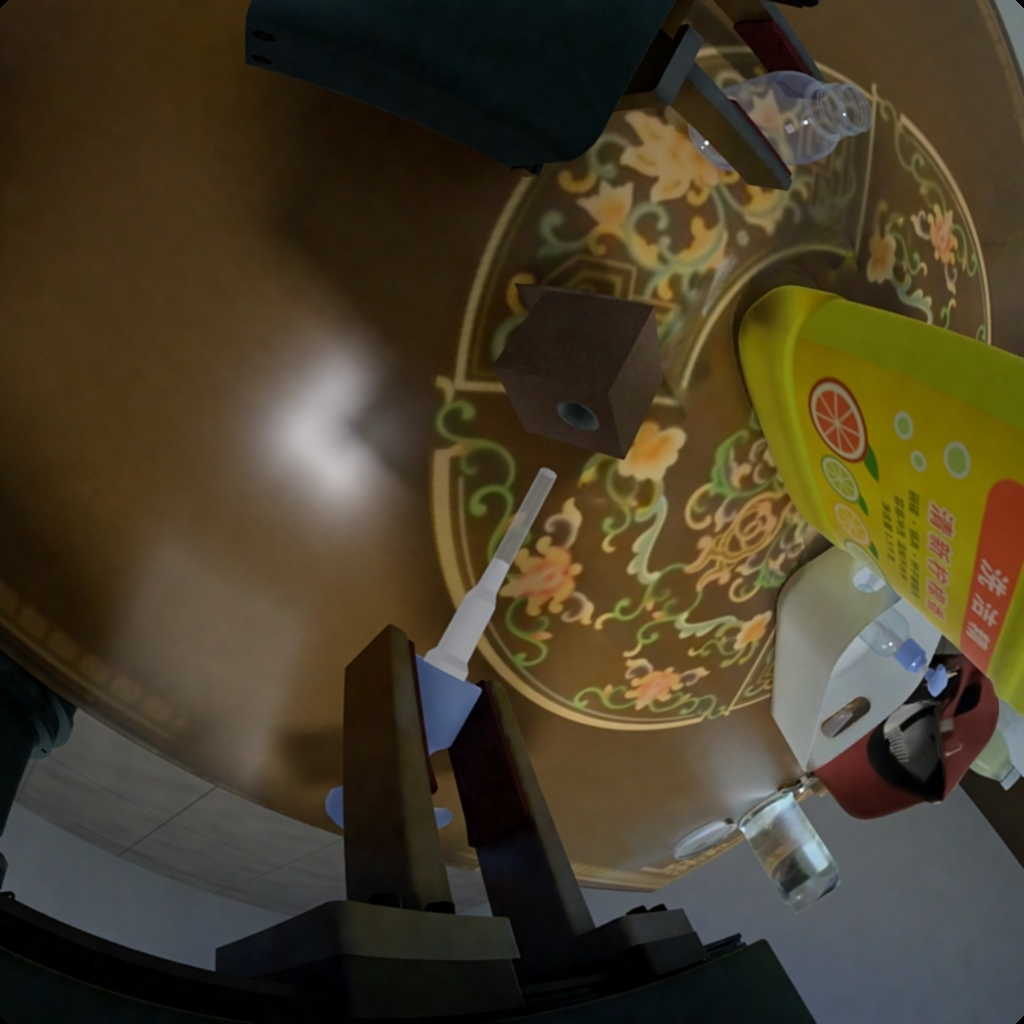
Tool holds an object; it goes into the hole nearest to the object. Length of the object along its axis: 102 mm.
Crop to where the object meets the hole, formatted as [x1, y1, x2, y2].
[440, 320, 680, 560]
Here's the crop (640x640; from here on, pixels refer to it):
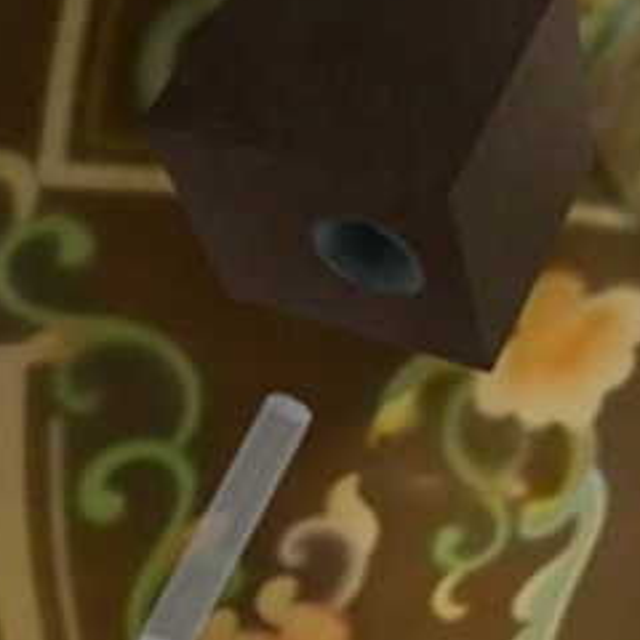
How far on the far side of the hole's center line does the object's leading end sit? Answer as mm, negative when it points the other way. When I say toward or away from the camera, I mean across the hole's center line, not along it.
+9.2
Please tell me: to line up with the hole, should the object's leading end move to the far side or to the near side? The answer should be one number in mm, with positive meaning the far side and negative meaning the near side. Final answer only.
-9.2
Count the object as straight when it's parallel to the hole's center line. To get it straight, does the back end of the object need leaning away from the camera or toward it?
Away from the camera
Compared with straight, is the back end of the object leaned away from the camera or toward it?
Toward the camera
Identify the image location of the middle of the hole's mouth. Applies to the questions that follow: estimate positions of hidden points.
(366, 255)
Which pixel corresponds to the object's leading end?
(289, 407)
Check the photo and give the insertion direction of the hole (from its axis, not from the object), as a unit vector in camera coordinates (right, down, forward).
[0.48, -0.84, 0.27]
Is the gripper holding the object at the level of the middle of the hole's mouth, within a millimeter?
No
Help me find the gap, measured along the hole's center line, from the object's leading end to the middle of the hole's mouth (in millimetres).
14.1 mm
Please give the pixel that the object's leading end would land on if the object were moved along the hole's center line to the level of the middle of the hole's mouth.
(351, 296)
